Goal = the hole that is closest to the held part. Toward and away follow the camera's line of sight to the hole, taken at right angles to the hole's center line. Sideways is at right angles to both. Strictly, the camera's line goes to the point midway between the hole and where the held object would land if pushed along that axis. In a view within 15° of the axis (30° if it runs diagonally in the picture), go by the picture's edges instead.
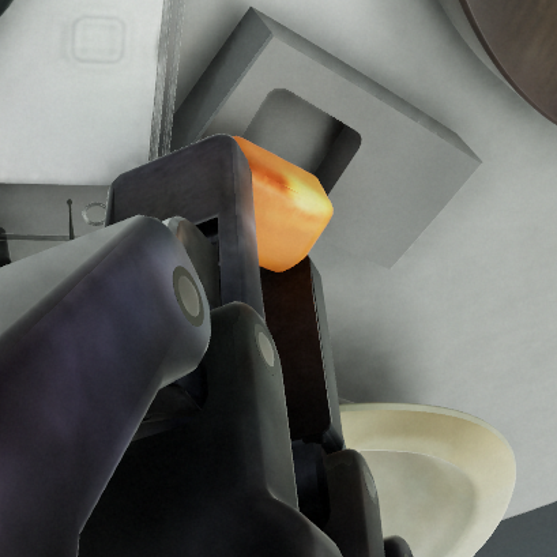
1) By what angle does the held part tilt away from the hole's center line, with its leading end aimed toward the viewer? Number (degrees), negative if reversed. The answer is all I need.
0
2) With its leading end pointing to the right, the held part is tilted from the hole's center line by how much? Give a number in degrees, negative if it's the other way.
0
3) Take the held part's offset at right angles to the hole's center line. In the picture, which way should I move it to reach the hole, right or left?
right
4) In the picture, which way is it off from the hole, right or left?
left
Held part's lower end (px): (251, 186)
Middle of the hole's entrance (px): (297, 150)
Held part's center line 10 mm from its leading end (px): (270, 221)
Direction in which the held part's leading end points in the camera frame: [-0.25, -0.59, 0.77]
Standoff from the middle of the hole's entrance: 4.8 mm
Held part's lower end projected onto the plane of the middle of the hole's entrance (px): (243, 170)
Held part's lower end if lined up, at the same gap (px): (306, 165)
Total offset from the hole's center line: 10.3 mm
